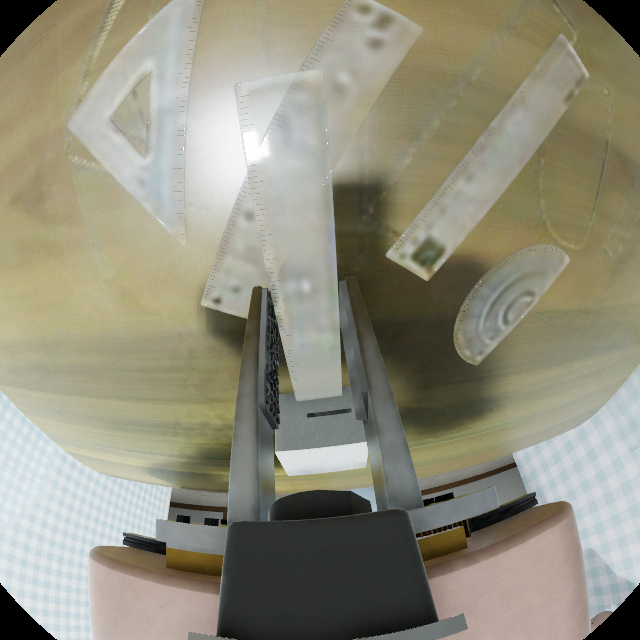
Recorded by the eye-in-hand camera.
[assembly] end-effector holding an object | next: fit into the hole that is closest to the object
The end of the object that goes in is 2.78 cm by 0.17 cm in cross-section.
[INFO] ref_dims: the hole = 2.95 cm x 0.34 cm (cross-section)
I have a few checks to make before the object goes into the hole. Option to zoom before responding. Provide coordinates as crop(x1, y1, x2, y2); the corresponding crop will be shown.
crop(230, 270, 410, 450)
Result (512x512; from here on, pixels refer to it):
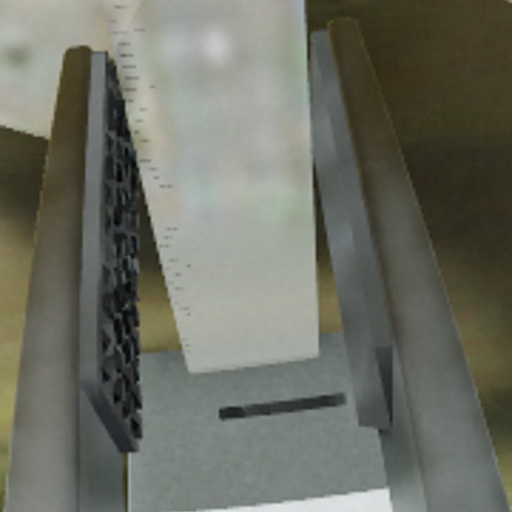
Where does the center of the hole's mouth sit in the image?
(282, 407)
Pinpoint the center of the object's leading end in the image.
(253, 364)
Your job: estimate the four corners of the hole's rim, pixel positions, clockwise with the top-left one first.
(218, 408), (345, 392), (347, 404), (219, 420)
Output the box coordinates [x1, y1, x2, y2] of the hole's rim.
[218, 392, 347, 420]
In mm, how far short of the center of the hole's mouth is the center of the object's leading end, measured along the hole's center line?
19.1 mm
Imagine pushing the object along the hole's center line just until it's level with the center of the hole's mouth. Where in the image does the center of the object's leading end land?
(260, 410)
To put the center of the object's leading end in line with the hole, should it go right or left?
Right
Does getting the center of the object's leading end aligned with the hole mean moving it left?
No
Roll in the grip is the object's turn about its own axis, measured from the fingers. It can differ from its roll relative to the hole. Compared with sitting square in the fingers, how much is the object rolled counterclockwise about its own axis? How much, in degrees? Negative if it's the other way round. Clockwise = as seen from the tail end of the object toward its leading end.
0
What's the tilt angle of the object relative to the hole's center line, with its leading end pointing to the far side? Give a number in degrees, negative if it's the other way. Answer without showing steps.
0
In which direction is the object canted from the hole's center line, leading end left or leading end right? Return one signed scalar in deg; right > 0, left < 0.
-1
